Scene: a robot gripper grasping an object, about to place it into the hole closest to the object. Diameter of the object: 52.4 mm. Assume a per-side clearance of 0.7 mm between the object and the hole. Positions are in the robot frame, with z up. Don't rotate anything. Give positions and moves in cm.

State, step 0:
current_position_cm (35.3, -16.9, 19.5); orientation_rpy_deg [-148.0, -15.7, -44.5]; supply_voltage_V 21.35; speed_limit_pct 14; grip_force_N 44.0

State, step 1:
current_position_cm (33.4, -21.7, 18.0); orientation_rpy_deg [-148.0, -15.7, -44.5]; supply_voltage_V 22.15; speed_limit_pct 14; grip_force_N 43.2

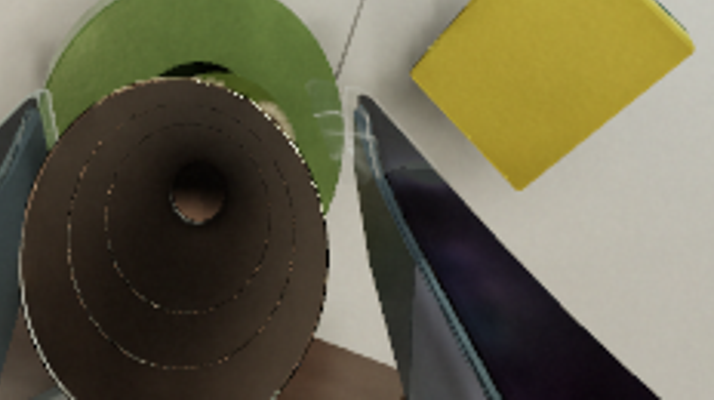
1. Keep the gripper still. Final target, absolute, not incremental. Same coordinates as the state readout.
(33.4, -21.7, 18.0)
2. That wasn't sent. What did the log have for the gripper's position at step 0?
(35.3, -16.9, 19.5)
